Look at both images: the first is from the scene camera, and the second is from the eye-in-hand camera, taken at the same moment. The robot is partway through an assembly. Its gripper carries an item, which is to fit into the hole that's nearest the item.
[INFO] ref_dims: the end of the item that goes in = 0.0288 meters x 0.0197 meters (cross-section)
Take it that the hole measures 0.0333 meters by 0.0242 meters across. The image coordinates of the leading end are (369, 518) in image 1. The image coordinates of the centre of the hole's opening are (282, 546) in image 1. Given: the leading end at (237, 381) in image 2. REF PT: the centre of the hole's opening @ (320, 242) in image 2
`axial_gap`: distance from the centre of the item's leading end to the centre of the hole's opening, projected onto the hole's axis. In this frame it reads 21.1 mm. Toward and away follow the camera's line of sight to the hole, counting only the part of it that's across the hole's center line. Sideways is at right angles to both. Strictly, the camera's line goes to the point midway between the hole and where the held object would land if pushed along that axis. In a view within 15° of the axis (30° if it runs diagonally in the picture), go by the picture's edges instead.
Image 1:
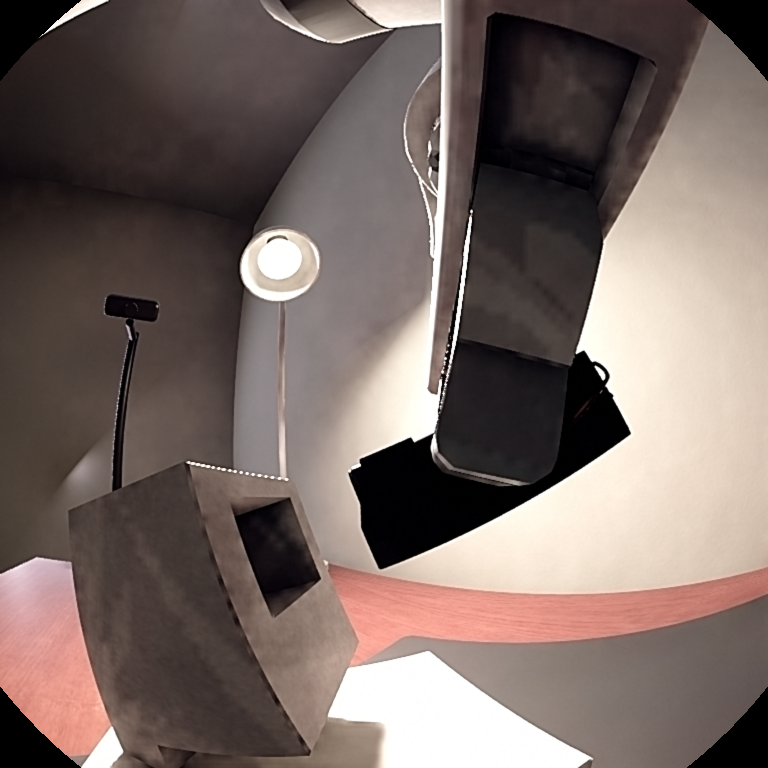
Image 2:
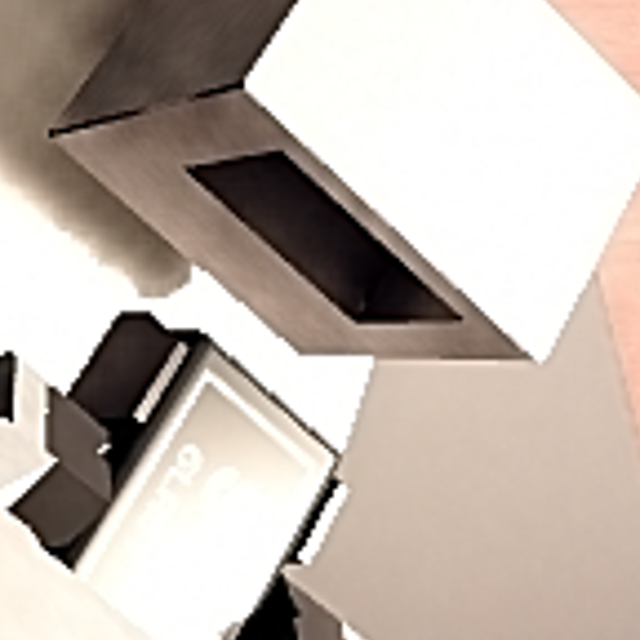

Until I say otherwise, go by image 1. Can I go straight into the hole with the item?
No. Twist the item 2° counterclockwise, as seen from its rear end. Then guide it straight in.
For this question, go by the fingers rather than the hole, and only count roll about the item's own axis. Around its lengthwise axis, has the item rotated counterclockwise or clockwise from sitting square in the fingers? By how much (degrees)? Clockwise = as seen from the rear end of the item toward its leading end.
clockwise, 2°
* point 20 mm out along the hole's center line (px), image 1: (364, 519)
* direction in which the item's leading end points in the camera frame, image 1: [-0.92, 0.40, -0.05]
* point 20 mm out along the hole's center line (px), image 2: (240, 372)
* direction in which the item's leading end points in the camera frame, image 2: [0.52, -0.73, 0.44]
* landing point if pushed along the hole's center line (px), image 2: (321, 244)
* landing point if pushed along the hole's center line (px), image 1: (283, 547)
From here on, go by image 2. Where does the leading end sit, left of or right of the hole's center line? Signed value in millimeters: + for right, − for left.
0
